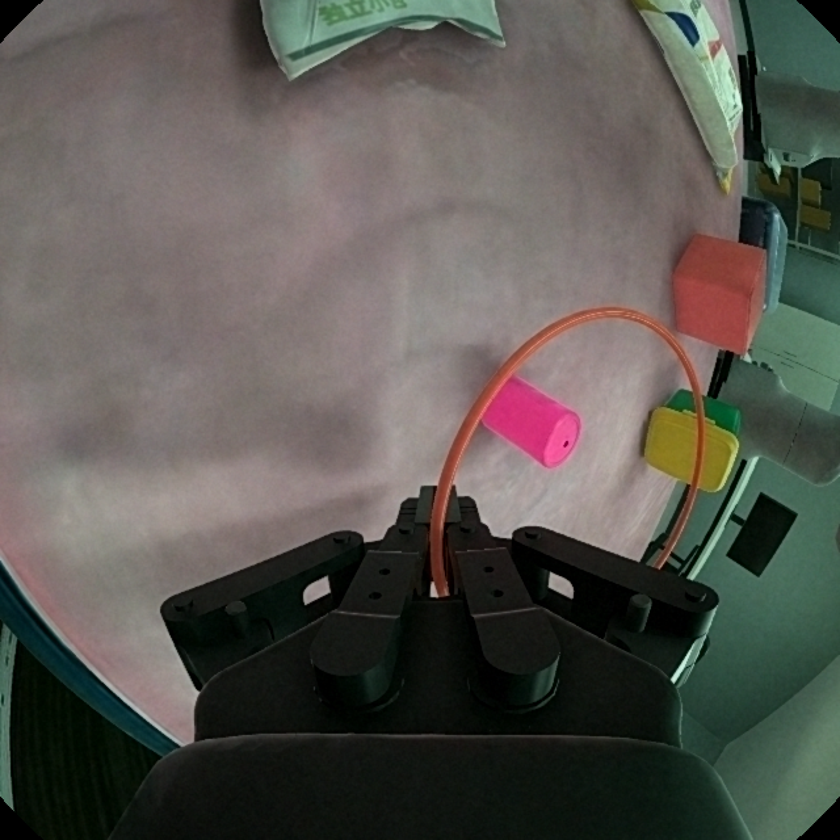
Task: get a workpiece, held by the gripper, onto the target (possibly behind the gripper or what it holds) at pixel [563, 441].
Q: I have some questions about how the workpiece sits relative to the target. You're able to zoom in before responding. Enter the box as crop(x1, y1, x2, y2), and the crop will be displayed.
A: crop(330, 270, 840, 780)
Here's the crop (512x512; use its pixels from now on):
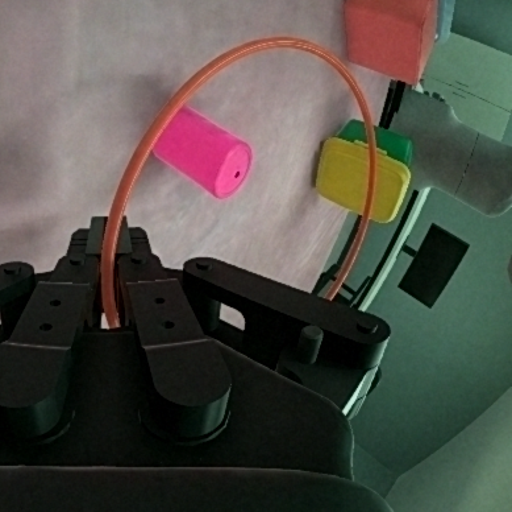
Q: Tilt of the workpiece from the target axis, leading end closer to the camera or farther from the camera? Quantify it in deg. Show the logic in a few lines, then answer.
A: Leading end at (273, 230)
10 mm back along its center line: (292, 240)
If it were straight, that would be at (293, 243)
The difference has a component of 2.3 px closer to the camera
At about 0.72 px/mm, that's 2.3 / 0.72 = 3.2 mm
Its back end leans asin(3.2 / 10) = 19° that way, so its leading end points farther from the camera
So: 19° farther
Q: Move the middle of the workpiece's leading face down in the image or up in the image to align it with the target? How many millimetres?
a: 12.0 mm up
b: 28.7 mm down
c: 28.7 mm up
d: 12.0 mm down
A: a
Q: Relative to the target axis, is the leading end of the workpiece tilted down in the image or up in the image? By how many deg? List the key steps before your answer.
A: Leading end at (273, 230)
10 mm back along its center line: (292, 240)
If it were straight, that would be at (293, 243)
The difference has a component of 2.4 px up in the image
At about 2.69 px/mm, that's 2.4 / 2.69 = 0.9 mm
Its back end leans asin(0.9 / 10) = 5° that way, so its leading end points down in the image
So: 5° down
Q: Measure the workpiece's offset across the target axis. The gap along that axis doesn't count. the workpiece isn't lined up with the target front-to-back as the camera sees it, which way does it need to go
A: back, away from the camera
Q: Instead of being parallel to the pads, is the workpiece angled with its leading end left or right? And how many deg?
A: Hard to tell from this view: probably between 33° left and 1° right. A closer look or another angle would help.
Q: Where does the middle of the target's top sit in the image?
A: (234, 172)
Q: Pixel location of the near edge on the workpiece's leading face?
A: (127, 158)
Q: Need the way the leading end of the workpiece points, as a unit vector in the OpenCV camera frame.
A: [-0.33, -0.20, 0.92]
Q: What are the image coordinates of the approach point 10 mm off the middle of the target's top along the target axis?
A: (251, 182)
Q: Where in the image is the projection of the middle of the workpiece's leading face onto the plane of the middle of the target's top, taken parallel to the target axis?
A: (214, 192)
